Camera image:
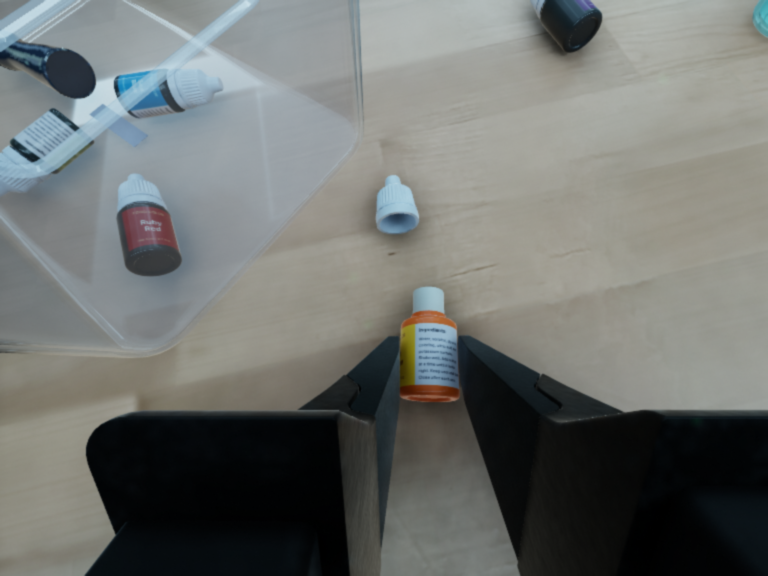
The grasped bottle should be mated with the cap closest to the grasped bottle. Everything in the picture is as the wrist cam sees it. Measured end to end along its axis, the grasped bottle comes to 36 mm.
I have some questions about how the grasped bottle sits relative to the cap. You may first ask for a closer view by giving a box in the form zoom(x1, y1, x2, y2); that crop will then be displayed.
zoom(280, 130, 560, 410)
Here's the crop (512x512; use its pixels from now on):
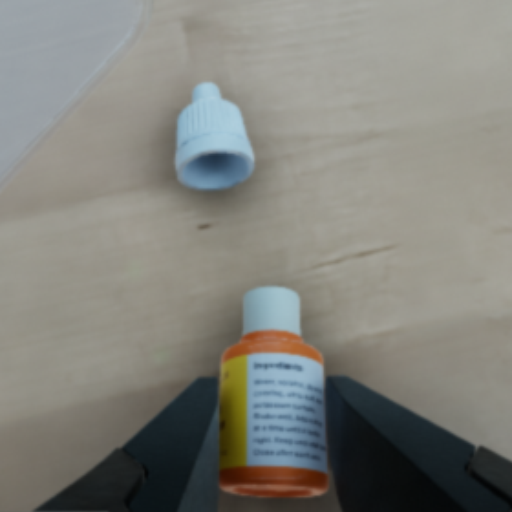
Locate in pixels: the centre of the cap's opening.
(215, 171)
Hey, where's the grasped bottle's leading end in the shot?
(271, 298)
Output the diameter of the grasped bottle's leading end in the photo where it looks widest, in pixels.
56
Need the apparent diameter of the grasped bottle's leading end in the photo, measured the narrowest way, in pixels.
23
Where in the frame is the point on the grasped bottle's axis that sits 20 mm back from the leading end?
(271, 399)
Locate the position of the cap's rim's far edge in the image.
(218, 187)
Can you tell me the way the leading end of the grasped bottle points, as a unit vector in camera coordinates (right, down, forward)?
[0.05, -0.90, 0.43]
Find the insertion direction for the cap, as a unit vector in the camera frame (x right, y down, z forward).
[-0.09, -0.93, 0.35]
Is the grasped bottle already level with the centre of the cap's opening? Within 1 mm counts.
No
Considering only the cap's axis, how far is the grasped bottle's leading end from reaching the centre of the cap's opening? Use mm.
31 mm
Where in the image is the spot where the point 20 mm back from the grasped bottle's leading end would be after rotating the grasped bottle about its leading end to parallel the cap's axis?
(286, 400)
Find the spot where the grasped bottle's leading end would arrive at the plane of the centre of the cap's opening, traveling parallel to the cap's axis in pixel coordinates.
(250, 161)
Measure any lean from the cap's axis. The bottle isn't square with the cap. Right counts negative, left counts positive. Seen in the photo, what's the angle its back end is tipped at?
7°
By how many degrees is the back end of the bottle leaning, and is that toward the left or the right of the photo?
7°, toward the left.
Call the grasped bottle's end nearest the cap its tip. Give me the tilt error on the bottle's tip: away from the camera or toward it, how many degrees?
Away from the camera, 6°
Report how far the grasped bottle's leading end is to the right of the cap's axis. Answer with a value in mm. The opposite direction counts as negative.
8
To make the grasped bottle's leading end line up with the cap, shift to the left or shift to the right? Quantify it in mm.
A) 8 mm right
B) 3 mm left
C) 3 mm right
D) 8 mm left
D
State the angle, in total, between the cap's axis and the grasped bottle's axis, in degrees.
9
